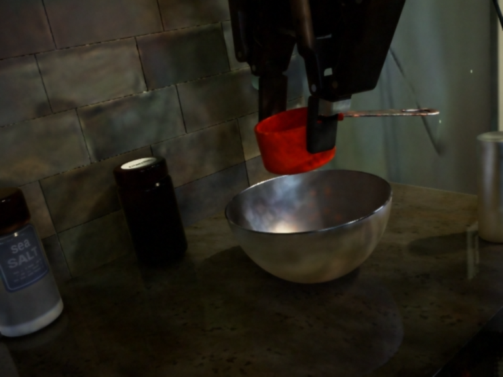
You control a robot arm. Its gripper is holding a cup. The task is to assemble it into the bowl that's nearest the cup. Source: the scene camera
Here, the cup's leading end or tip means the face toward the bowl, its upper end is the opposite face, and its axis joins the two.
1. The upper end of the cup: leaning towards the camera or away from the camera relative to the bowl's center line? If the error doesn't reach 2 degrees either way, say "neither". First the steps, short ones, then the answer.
If it were straight, the cup would be seen about 74° from end-on
It's seen about 69° from end-on
Its upper end leans 74 - 69 = 5° towards the camera, so its leading end points away from the camera
So: towards
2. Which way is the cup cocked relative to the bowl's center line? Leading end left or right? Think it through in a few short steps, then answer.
Leading end at [300, 161]
30 mm back along its center line: [291, 121]
If it were straight, that would be at [294, 120]
The difference has a component of 3.4 px left
At about 1.45 px/mm, that's 3.4 / 1.45 = 2.3 mm
Its upper end leans asin(2.3 / 30) = 4° that way, so its leading end points right
So: right
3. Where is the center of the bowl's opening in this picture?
[306, 196]
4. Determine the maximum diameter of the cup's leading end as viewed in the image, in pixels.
70
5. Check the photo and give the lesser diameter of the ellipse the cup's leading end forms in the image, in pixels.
25
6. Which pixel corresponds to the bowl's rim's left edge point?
[226, 208]
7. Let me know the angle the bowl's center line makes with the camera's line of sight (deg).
69
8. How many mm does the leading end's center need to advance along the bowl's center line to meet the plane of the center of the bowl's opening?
27.4 mm
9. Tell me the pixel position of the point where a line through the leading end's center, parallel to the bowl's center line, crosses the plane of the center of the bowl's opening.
[305, 196]
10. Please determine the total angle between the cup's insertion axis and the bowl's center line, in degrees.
6
